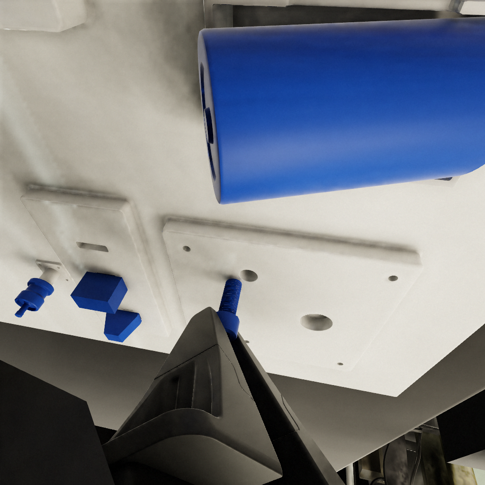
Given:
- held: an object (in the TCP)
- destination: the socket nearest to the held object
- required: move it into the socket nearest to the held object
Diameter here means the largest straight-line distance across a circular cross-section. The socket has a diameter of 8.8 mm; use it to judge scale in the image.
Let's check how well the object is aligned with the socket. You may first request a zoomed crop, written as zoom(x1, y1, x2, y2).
zoom(180, 260, 280, 360)
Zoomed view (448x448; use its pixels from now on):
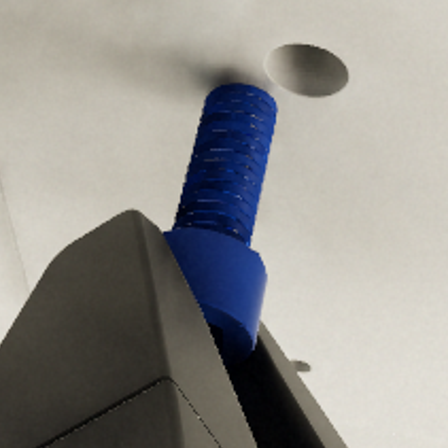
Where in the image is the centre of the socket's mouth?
[305, 71]
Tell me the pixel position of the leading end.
[241, 106]
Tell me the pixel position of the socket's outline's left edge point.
[265, 61]
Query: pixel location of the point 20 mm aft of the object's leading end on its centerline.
[205, 262]
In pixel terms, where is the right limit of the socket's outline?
[346, 81]
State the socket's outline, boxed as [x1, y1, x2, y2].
[265, 45, 347, 97]
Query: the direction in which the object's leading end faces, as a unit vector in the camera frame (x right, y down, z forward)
[0.16, -0.67, 0.73]
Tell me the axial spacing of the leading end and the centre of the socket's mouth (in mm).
1.6 mm
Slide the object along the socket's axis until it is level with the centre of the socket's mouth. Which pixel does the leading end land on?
[244, 94]
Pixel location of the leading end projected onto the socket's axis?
[303, 83]
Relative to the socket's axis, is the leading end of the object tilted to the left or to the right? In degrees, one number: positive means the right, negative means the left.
-1
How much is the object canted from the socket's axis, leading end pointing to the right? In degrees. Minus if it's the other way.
-1
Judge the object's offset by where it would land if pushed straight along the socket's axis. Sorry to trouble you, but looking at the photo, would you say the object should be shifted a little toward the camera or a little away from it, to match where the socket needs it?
toward
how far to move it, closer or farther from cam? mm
closer, 6.7 mm
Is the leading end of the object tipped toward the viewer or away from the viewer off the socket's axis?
away
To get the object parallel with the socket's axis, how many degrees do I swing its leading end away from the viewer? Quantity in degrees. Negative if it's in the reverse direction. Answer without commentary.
-4
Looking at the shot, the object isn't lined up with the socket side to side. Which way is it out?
Left
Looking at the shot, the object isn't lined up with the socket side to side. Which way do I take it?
Right
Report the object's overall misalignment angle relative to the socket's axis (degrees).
4°
